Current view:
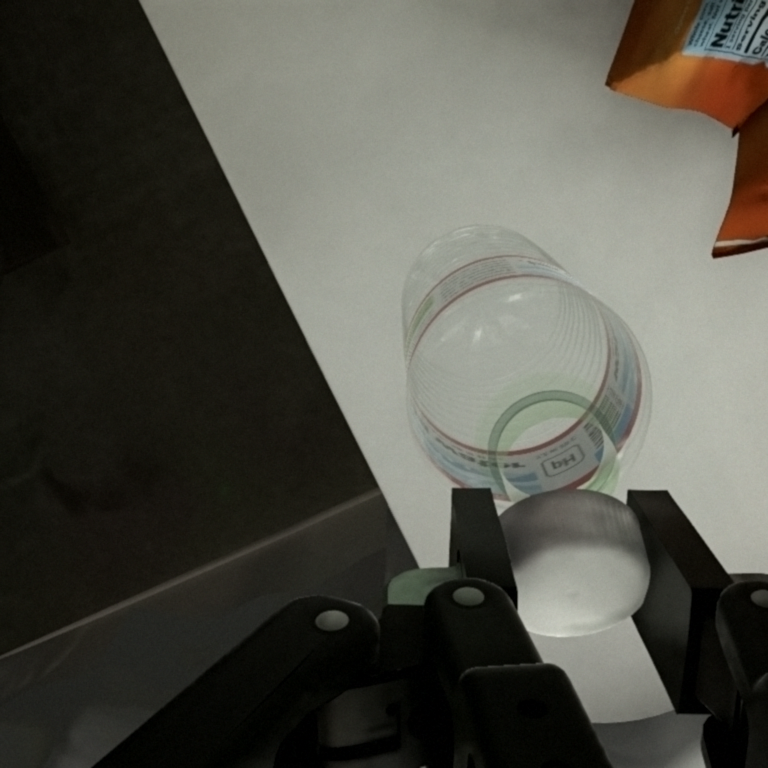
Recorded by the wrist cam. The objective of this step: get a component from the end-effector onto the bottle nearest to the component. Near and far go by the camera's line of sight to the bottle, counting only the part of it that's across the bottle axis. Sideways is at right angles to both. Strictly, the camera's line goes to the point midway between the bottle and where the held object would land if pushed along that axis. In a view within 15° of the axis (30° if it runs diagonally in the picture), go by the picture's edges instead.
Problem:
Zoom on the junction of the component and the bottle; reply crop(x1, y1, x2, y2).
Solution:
crop(360, 340, 730, 710)
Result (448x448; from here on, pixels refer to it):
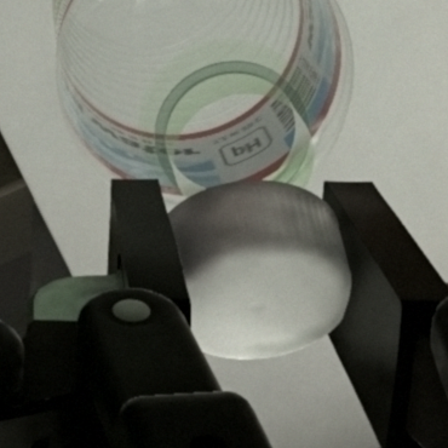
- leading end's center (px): x=245, y=244
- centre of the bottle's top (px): x=232, y=137
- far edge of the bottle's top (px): x=260, y=203
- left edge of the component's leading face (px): x=156, y=266
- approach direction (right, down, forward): [0.02, -0.29, 0.96]
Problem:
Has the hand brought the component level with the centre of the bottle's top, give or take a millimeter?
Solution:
no
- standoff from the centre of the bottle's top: 39.2 mm
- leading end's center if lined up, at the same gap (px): x=277, y=234
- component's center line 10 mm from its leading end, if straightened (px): x=257, y=277
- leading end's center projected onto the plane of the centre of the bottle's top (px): x=207, y=145
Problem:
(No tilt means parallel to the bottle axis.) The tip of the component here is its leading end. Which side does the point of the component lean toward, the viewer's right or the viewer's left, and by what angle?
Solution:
The viewer's right, 8.8°
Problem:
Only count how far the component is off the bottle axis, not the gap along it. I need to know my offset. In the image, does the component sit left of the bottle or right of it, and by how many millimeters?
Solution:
Left of it, 4.8 mm
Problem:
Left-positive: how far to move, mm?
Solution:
-4.8 mm
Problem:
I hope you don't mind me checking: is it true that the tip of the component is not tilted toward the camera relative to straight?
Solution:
No
